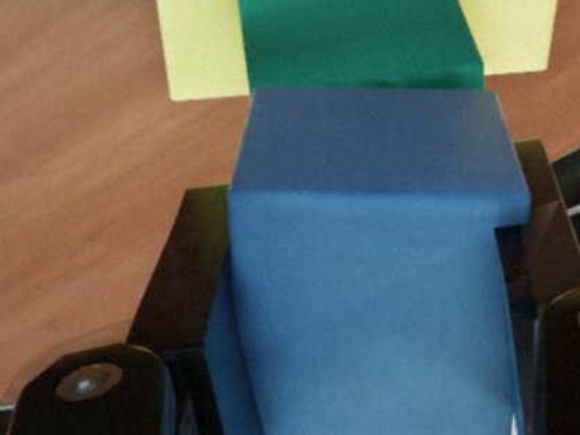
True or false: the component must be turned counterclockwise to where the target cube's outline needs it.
True
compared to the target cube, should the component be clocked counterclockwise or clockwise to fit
counterclockwise
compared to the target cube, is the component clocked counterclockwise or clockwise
clockwise
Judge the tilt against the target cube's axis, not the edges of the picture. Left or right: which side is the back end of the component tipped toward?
Left
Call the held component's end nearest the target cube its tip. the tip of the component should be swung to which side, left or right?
left
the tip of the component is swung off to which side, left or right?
right
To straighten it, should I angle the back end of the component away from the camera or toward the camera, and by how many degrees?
Away from the camera, 19 degrees
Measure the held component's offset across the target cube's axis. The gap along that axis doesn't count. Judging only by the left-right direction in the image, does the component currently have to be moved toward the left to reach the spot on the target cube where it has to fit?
No
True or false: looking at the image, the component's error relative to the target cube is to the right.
False
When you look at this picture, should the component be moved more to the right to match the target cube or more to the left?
right
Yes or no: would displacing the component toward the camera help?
No
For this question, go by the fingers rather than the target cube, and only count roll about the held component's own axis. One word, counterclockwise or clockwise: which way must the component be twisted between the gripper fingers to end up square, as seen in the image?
counterclockwise
